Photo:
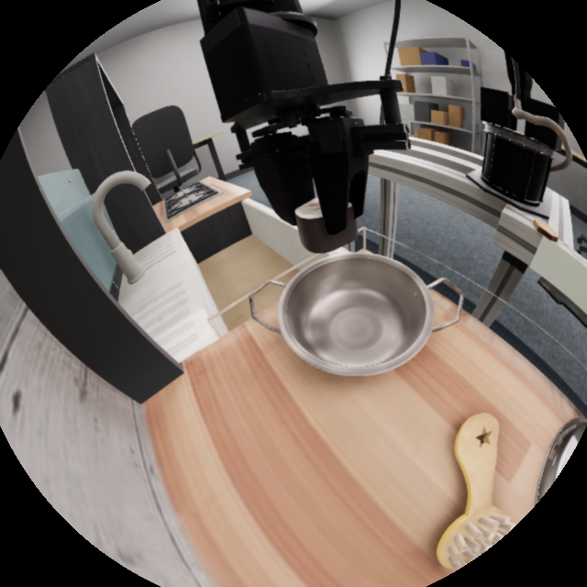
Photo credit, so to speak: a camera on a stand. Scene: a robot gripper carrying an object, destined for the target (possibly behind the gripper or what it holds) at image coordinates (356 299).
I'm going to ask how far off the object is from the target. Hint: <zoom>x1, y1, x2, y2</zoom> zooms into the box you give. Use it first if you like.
<zoom>210, 120, 520, 430</zoom>
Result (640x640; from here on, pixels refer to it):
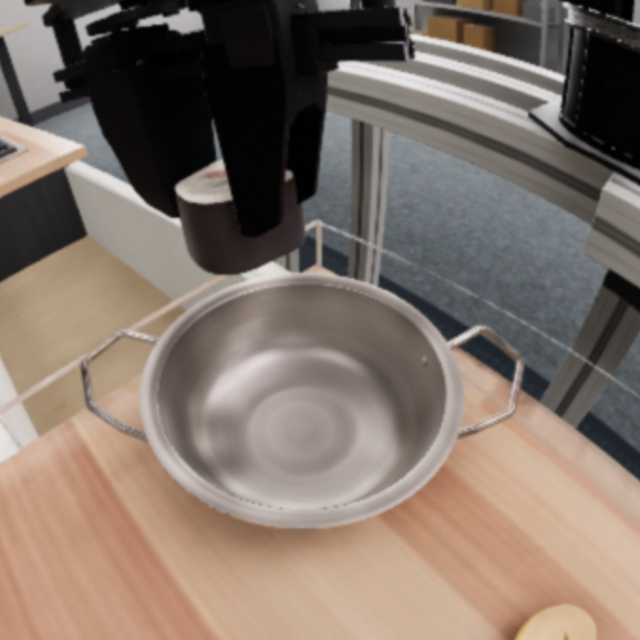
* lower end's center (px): (247, 246)
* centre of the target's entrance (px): (302, 371)
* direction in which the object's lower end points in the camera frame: [0.23, 0.76, 0.60]
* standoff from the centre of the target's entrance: 29.5 mm
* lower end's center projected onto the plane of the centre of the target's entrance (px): (256, 323)
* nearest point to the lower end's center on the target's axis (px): (301, 289)
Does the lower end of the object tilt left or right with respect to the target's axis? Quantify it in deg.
right, 2 degrees
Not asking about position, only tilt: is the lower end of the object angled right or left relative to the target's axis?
right
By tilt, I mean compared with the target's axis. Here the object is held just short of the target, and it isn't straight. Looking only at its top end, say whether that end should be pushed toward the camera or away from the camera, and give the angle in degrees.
Toward the camera, 7°
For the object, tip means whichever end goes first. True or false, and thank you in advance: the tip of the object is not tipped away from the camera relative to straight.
True
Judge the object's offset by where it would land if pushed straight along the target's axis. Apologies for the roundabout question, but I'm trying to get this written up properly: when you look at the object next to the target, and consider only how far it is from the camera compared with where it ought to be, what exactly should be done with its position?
Move it closer to the camera
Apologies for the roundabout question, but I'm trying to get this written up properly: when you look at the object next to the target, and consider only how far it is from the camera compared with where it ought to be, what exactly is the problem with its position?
It's too far from the camera
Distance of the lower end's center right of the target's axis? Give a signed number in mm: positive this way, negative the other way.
-13.3
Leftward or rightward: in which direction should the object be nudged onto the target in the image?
Rightward
